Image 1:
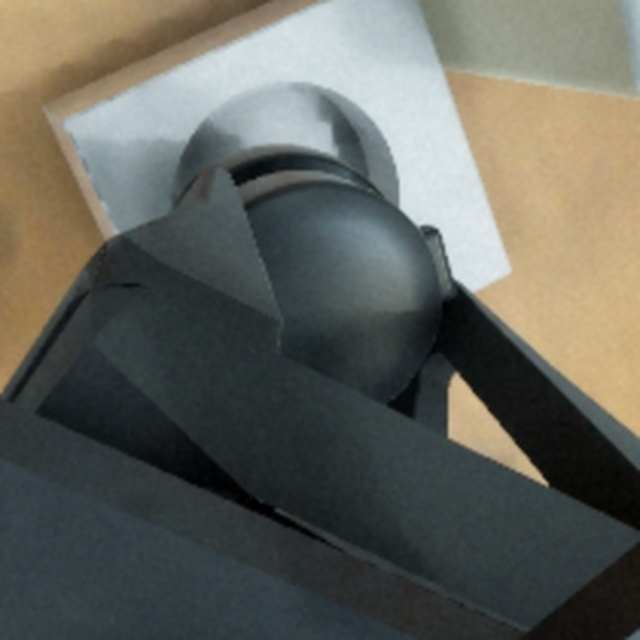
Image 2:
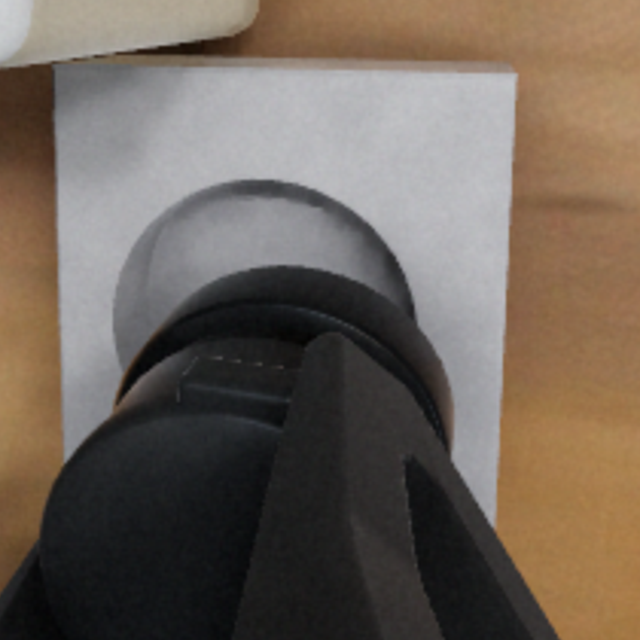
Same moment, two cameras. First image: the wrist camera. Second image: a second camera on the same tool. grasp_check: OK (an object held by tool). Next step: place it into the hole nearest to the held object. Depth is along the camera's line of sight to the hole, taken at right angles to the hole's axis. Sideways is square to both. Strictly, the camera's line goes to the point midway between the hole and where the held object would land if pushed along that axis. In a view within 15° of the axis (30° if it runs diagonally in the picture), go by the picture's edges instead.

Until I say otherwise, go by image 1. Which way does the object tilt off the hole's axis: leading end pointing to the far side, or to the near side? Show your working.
If it were straight, the object would be seen about 22° from end-on
It's seen about 20° from end-on
Its tail end leans 22 - 20 = 2° to the near side, so its leading end points to the far side
Answer: Far side
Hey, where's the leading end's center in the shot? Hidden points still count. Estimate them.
[276, 260]
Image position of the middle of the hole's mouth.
[289, 202]
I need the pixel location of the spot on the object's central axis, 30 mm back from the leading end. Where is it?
[315, 311]
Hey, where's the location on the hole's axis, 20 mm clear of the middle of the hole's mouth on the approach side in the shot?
[326, 221]
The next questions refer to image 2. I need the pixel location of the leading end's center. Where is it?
[292, 410]
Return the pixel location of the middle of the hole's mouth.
[259, 330]
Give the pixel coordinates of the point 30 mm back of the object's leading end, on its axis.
[246, 554]
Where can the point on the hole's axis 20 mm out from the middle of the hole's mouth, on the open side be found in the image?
[224, 383]
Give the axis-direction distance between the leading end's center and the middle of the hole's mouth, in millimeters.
7.8 mm
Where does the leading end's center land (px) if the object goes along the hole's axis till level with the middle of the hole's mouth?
[302, 388]
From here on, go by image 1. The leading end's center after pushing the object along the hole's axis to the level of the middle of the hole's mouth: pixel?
[263, 251]
